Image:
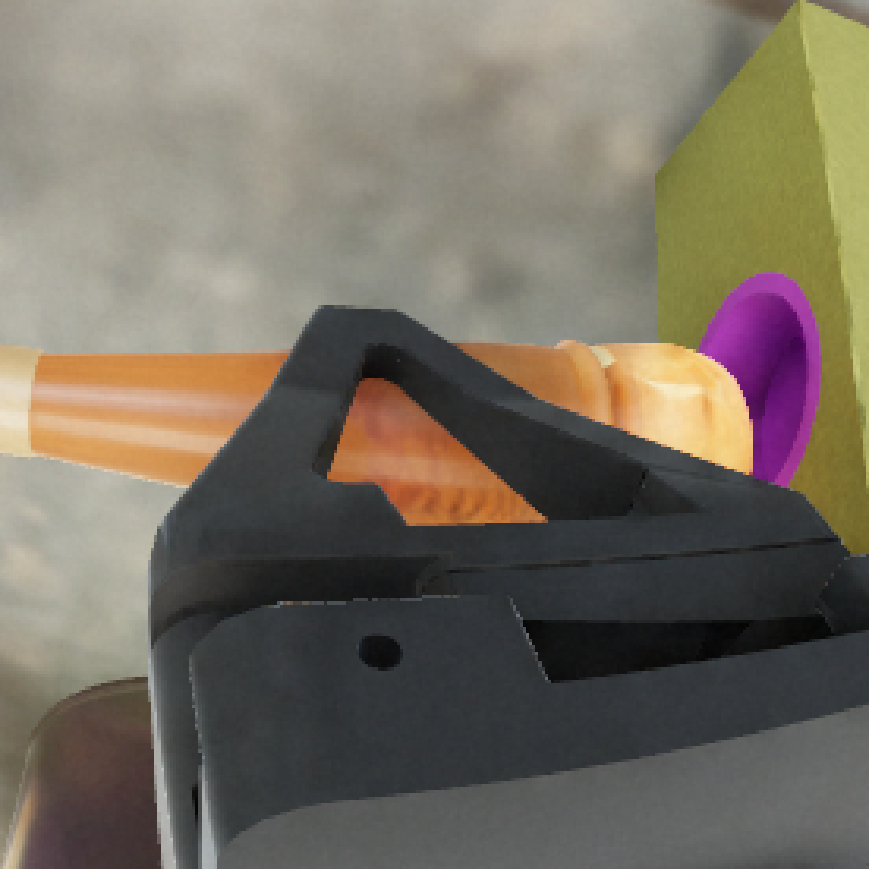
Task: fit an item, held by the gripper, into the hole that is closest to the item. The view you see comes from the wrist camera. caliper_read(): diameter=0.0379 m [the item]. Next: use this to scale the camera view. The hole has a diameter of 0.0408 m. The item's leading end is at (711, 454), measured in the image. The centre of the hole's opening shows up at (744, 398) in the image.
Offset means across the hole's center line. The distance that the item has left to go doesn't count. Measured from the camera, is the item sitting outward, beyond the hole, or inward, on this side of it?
Inward
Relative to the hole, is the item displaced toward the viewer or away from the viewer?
Toward the viewer
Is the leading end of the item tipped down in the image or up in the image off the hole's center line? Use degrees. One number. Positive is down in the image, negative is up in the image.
-7
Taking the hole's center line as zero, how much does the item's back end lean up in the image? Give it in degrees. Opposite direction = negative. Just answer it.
-7
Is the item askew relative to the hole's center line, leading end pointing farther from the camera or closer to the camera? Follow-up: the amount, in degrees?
Farther, 1°
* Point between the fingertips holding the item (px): (341, 397)
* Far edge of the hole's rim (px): (694, 392)
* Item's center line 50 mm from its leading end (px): (434, 440)
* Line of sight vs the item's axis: 61°
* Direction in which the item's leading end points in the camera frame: [0.92, 0.11, 0.37]
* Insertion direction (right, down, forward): [0.91, 0.22, 0.34]
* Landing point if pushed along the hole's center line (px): (745, 459)
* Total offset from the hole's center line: 11.9 mm
